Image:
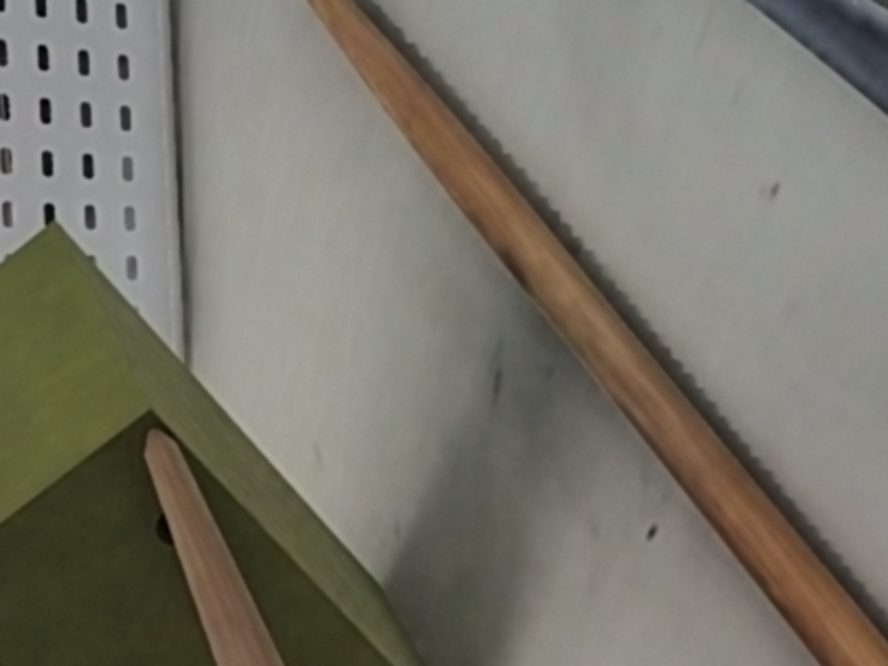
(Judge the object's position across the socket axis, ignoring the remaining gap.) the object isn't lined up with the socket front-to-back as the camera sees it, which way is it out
forward, toward the camera
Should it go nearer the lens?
No
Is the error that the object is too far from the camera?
No
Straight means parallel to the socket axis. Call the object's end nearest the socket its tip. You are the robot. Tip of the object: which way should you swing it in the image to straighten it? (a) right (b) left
b
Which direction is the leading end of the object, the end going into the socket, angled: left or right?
right
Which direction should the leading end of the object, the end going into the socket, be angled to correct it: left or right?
left
